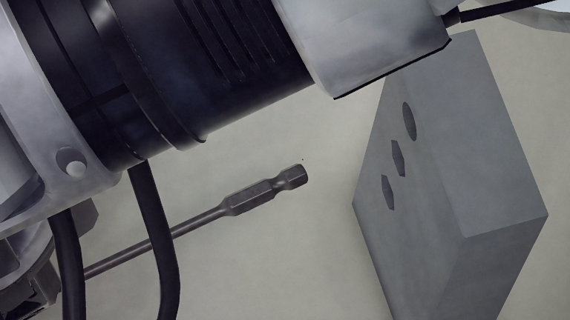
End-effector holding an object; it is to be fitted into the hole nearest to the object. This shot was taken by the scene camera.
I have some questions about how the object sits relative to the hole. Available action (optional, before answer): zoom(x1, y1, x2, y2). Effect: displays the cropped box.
zoom(200, 30, 480, 310)
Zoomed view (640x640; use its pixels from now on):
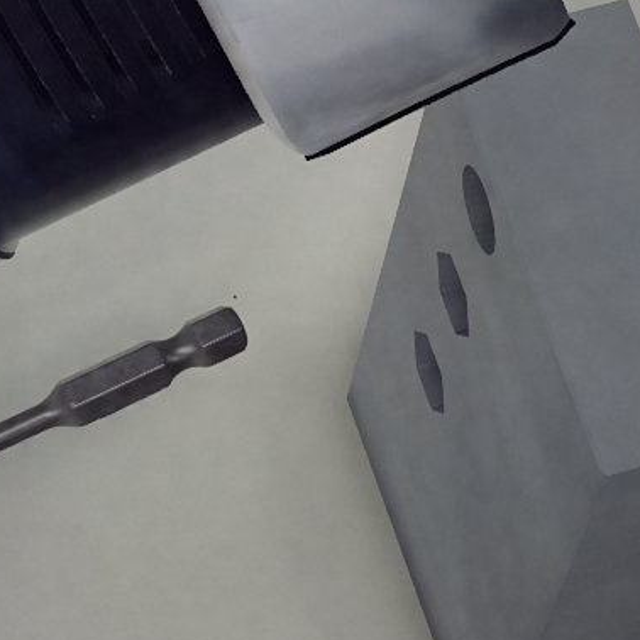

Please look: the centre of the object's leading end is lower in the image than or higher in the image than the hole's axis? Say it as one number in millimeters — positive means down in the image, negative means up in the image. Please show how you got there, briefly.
Leading end at [239, 325], hole at [452, 294]
Gap along the axis ≈ 30.2 mm
Pushed straight in, it lands at [452, 268]
Its miss has a component of 25.0 px up in the image
Scale that way ≈ 7.46 px/mm
Offset = 25.0 / 7.46 = 3.4 mm
Final answer: -3.4

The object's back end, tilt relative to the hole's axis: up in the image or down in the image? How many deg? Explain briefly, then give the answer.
Leading end at [239, 325]
30 mm back along its center line: [36, 420]
If it were straight, that would be at [22, 382]
The difference has a component of 39.8 px down in the image
At about 7.63 px/mm, that's 39.8 / 7.63 = 5.2 mm
Its back end leans asin(5.2 / 30) = 10° that way, so its leading end points up in the image
Final answer: Down, 10°

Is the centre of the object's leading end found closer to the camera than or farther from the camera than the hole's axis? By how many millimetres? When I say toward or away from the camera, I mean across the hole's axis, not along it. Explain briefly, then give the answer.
Leading end at [239, 325], hole at [452, 294]
Gap along the axis ≈ 30.2 mm
Pushed straight in, it lands at [452, 268]
Its miss has a component of 6.7 px closer to the camera
Scale that way ≈ 1.82 px/mm
Offset = 6.7 / 1.82 = 3.7 mm
Final answer: Closer, 3.7 mm

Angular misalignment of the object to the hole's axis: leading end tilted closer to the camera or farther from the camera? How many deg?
Farther, 1°
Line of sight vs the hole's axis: 76°
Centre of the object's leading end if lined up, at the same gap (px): [240, 350]
